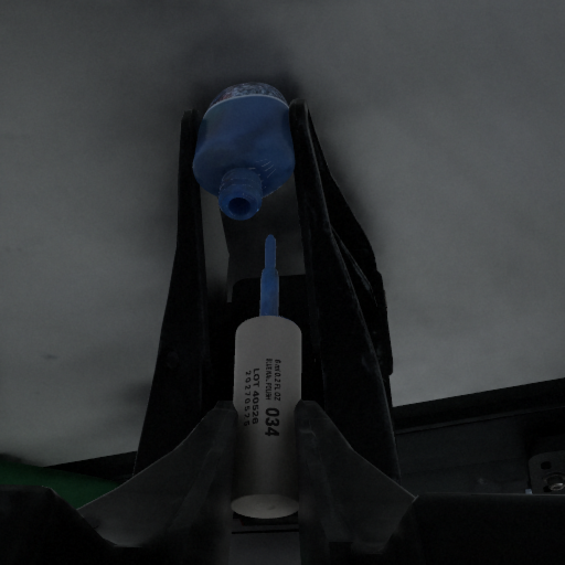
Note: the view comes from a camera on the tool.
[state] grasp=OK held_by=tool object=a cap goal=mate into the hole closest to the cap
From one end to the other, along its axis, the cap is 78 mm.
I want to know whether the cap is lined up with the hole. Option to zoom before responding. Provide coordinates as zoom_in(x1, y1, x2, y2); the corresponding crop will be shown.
zoom_in(170, 180, 330, 340)
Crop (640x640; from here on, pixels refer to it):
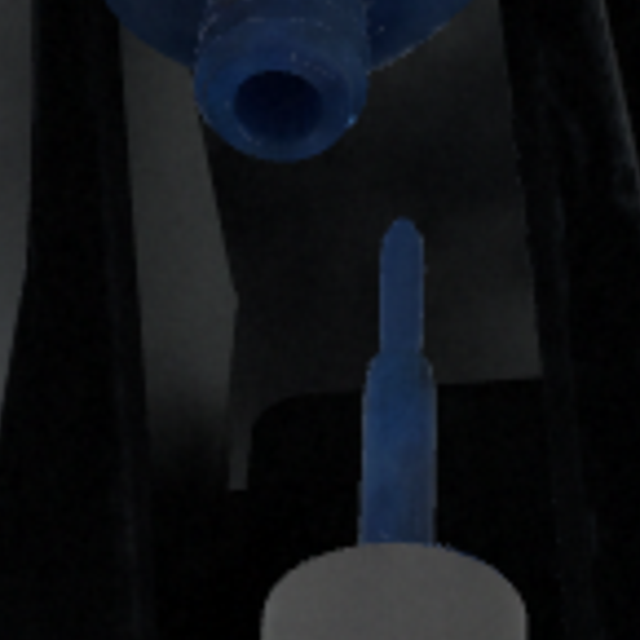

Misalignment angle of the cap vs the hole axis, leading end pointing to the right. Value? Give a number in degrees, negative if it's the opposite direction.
0

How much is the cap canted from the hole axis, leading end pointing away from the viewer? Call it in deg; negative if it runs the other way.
-4

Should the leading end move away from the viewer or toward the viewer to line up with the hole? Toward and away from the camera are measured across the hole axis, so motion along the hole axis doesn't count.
toward
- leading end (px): (403, 225)
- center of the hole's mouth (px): (278, 106)
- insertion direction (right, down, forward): [0.01, -0.73, 0.68]
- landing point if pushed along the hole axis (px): (404, 172)
